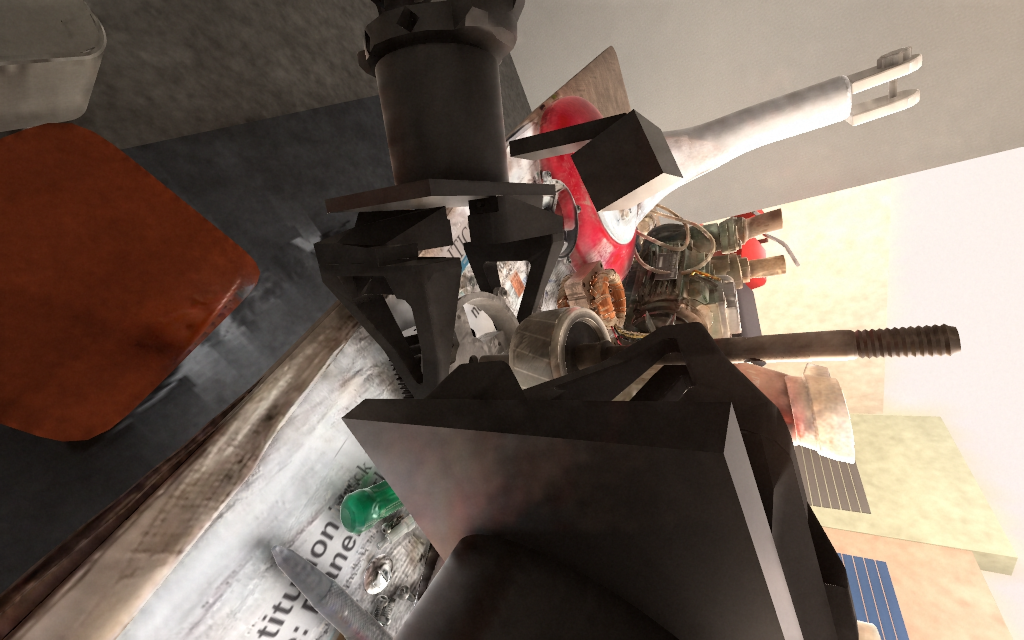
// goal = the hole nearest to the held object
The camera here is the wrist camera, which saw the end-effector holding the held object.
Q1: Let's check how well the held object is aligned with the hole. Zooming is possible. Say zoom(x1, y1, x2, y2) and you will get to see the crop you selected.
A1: zoom(440, 310, 540, 410)
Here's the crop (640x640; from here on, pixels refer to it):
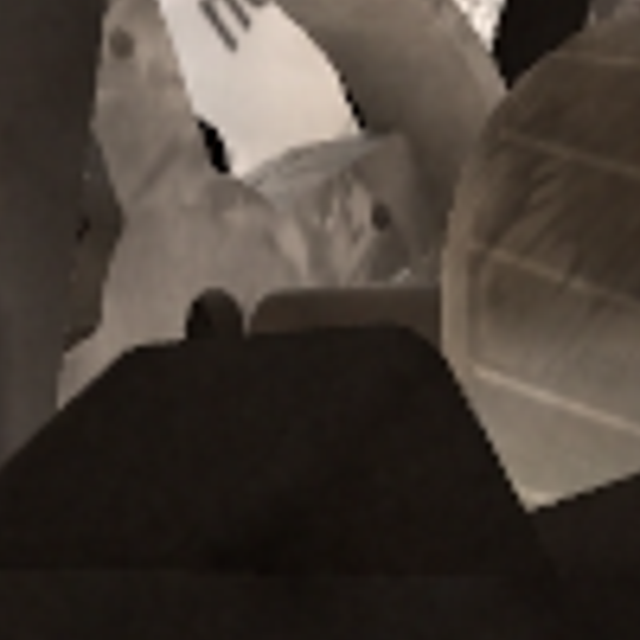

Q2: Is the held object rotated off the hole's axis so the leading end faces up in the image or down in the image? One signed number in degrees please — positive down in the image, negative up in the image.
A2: 0

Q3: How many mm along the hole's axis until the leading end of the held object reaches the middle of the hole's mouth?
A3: 11.0 mm

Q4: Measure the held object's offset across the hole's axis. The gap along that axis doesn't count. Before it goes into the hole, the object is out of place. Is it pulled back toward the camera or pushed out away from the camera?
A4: Pulled back

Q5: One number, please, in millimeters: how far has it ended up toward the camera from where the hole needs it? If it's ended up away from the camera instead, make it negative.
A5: +3.7 mm

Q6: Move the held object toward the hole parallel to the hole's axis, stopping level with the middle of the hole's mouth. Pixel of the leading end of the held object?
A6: (188, 340)

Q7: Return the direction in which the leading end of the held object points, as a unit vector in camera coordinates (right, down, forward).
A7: [-0.71, 0.11, 0.69]

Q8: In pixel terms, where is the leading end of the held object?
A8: (282, 334)

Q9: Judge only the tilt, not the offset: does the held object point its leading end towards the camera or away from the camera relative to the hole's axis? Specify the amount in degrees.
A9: 9° away

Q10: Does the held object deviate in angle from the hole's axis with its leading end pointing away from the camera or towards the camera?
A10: Away

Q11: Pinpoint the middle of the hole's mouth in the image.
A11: (216, 332)

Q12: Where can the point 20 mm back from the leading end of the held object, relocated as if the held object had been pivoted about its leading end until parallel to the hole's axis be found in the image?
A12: (469, 322)

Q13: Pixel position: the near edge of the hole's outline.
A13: (185, 334)
